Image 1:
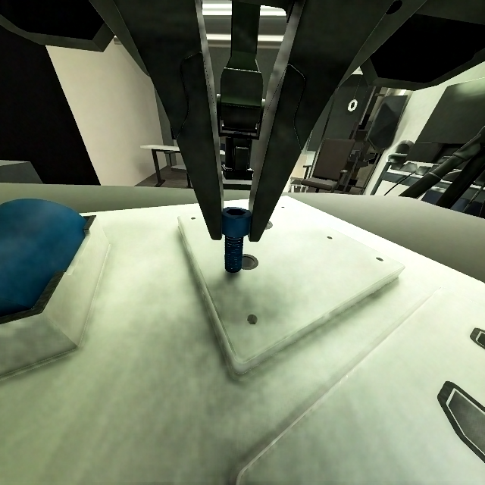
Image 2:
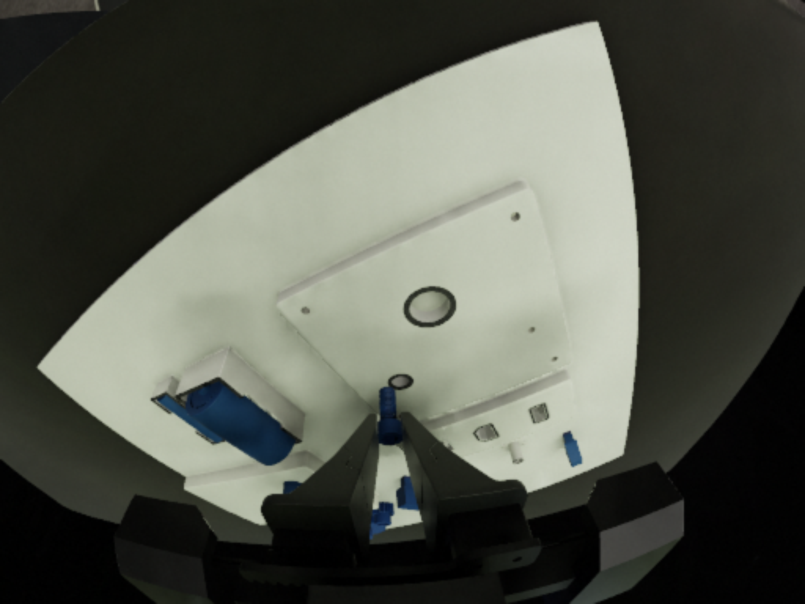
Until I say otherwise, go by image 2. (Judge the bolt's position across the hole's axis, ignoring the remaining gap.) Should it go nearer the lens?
Yes

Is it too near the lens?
No

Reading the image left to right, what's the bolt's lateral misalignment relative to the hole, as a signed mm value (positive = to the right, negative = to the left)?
-7 mm

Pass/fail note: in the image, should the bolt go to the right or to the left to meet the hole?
To the right
